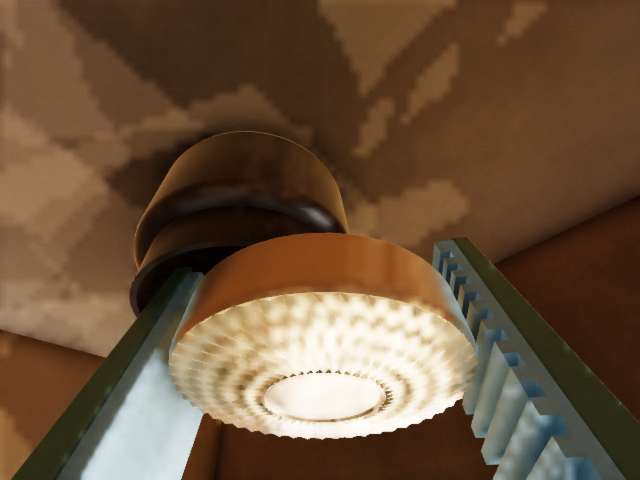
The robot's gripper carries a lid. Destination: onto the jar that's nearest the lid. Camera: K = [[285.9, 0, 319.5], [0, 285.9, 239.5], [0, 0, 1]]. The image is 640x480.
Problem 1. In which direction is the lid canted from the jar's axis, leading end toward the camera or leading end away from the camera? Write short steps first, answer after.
Leading end at (322, 332)
10 mm back along its center line: (323, 379)
If it were straight, that would be at (326, 380)
The difference has a component of 1.5 px toward the camera
At about 2.14 px/mm, that's 1.5 / 2.14 = 0.7 mm
Its back end leans asin(0.7 / 10) = 4° that way, so its leading end points away from the camera
So: away
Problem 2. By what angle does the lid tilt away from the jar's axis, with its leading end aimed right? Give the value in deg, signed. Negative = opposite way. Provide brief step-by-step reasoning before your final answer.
Leading end at (322, 332)
10 mm back along its center line: (323, 379)
If it were straight, that would be at (326, 380)
The difference has a component of 4.2 px left
At about 5.24 px/mm, that's 4.2 / 5.24 = 0.8 mm
Its back end leans asin(0.8 / 10) = 5° that way, so its leading end points right
So: 5
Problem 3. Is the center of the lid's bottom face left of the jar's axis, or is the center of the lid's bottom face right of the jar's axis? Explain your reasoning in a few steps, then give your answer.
Leading end at (322, 332), jar at (244, 314)
Gap along the axis ≈ 5.9 mm
Pushed straight on, it lands at (320, 308)
Its miss has a component of 75.7 px right
Scale that way ≈ 4.4 px/mm
Offset = 75.7 / 4.4 = 17.2 mm
So: right
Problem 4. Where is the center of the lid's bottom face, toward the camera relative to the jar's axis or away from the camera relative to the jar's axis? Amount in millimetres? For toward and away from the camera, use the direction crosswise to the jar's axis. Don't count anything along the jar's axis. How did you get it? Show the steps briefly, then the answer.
Leading end at (322, 332), jar at (244, 314)
Gap along the axis ≈ 5.9 mm
Pushed straight on, it lands at (320, 308)
Its miss has a component of 5.4 px toward the camera
Scale that way ≈ 2.41 px/mm
Offset = 5.4 / 2.41 = 2.2 mm
So: toward, 2.2 mm
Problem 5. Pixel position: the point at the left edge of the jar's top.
(134, 315)
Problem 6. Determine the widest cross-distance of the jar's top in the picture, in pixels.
216 px
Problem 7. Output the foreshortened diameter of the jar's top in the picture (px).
117 px
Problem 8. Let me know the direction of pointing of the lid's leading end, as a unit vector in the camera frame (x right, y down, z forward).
[0.00, -0.63, 0.77]
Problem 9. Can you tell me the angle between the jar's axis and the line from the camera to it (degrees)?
58°
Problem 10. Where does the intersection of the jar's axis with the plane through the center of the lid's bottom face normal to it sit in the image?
(241, 339)
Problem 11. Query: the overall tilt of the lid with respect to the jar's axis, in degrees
6°
